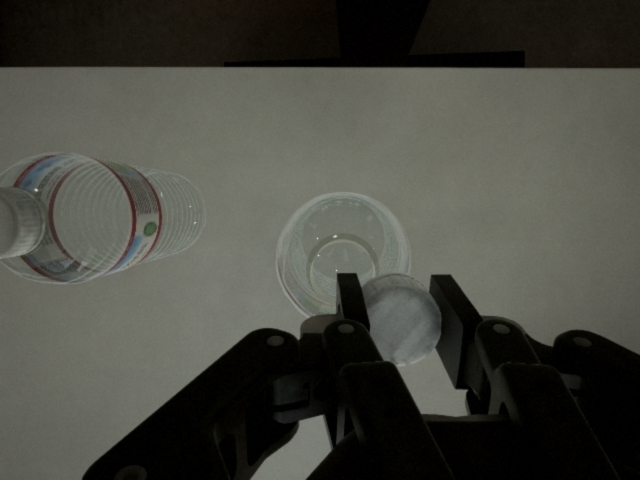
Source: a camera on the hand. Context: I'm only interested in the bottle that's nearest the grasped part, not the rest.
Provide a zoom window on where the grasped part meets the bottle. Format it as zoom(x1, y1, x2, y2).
zoom(270, 160, 560, 450)
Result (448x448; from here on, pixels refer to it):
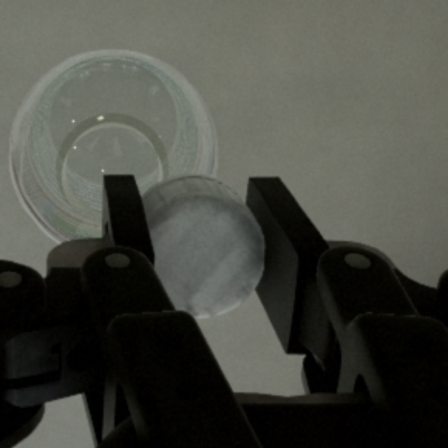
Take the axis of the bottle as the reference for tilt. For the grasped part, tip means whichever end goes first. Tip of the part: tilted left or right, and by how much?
Left by 4°
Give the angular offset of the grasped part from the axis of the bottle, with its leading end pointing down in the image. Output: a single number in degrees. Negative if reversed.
-8
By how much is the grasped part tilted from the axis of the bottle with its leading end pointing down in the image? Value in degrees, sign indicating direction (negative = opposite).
-8
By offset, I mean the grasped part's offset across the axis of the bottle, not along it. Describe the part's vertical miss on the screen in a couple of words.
Too far down
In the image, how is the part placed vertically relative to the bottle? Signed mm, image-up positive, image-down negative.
-11 mm
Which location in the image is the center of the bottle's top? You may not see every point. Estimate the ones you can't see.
x=112, y=169
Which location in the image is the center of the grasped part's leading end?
x=189, y=234
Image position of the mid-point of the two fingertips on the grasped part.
x=186, y=212
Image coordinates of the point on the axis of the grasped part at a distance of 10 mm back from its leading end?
x=197, y=250
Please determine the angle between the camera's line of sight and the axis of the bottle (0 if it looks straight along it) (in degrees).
8
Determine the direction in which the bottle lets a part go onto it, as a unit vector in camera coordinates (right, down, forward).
[0.05, -0.07, 1.00]
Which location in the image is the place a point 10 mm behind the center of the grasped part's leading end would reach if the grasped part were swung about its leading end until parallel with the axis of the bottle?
x=193, y=244
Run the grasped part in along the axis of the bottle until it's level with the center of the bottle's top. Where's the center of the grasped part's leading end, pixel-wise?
x=179, y=211
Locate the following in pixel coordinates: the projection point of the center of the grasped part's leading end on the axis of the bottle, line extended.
x=111, y=185
